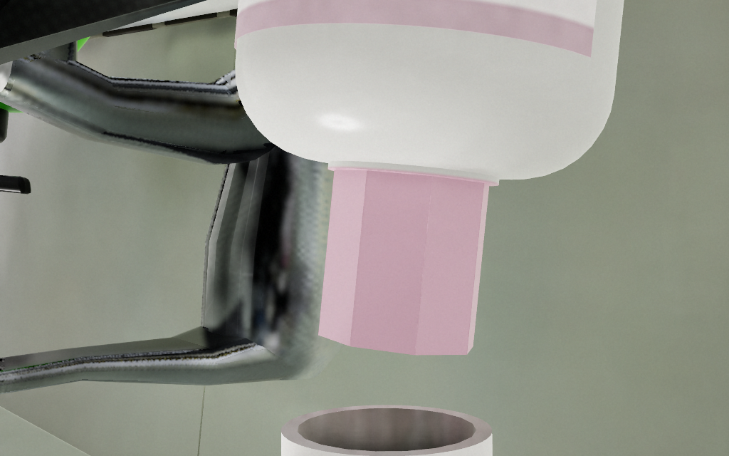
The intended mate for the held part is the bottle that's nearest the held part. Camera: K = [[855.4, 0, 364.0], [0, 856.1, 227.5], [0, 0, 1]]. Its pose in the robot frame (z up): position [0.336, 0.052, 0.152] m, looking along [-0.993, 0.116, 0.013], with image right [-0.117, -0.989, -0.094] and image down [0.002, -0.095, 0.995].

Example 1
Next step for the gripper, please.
Tilt the held part's back end 5.7 degrees left, pivoting on its leading end. Move the held part 4.3 mm farther from the camera. Then push it straight on.

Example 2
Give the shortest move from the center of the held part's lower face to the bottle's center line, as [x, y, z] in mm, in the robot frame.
[-4.3, 0.0, 0.0]

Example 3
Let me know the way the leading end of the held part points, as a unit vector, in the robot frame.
[0.01, 0.10, -1.00]

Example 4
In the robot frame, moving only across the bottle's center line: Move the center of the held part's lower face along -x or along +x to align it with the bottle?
-x
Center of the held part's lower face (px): [386, 427]
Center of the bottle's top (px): [397, 341]
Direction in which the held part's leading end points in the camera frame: [0.00, -1.00, -0.01]
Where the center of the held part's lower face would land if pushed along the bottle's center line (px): [394, 346]
